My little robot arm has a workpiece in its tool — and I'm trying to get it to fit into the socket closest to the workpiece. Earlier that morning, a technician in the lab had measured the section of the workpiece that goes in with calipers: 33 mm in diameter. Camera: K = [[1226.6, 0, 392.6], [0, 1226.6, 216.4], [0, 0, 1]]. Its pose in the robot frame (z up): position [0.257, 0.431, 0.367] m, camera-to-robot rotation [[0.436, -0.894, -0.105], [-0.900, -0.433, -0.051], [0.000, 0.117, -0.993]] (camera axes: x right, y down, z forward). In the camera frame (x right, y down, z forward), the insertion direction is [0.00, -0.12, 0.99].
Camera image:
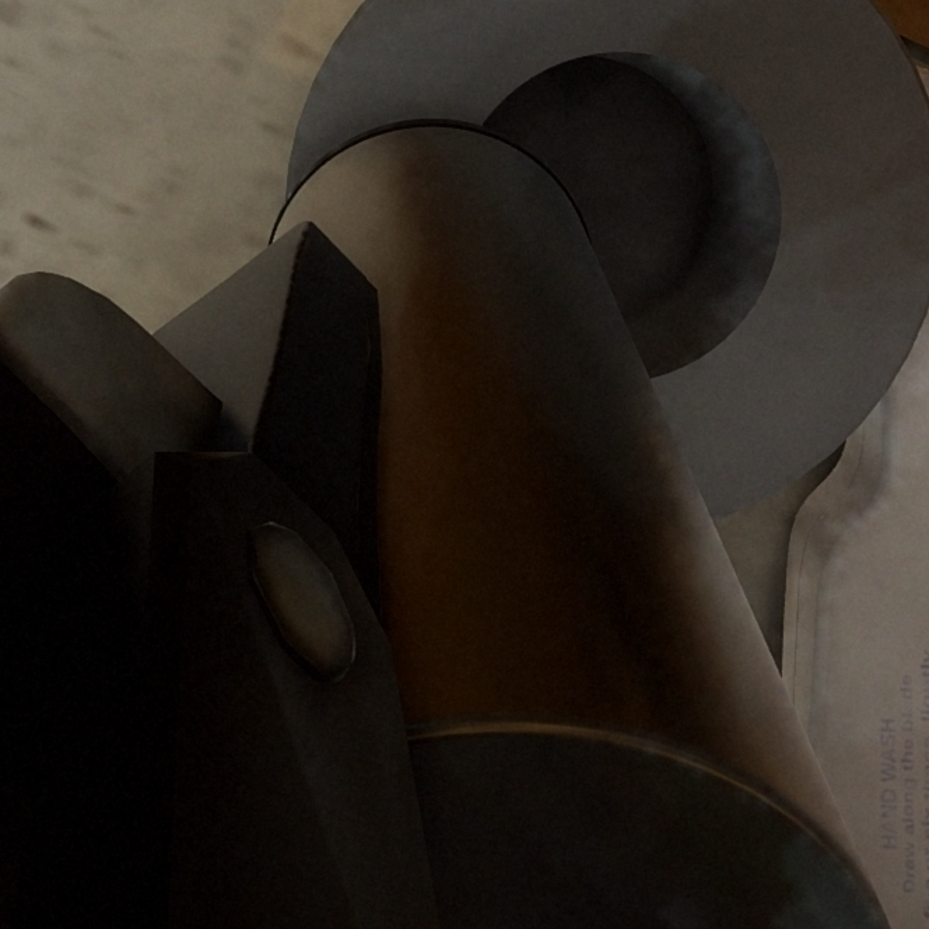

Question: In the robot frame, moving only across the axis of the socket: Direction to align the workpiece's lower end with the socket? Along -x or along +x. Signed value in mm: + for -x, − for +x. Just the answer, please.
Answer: -13.0

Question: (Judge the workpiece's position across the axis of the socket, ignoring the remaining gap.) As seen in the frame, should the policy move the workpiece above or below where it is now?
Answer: Above

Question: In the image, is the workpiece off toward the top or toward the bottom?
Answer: Bottom

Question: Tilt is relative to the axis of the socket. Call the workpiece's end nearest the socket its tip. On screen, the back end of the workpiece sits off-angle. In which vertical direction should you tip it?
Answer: Up

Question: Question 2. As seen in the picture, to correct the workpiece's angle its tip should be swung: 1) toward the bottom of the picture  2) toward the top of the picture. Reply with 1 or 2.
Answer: 1

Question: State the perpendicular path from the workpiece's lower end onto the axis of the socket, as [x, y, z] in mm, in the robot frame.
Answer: [13.0, -17.1, 0.0]

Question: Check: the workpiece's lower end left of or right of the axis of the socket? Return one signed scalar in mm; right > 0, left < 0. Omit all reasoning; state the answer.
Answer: -21.1

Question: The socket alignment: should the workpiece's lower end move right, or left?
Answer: Right

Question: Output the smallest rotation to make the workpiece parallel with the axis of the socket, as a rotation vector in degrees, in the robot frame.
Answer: [-6, 11, 0]
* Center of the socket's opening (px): [616, 220]
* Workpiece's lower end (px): [428, 278]
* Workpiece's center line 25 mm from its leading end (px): [438, 392]
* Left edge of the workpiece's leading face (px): [263, 278]
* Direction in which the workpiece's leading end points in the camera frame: [0.00, -0.32, 0.95]
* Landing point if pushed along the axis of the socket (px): [425, 258]
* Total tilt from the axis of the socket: 12.2 deg
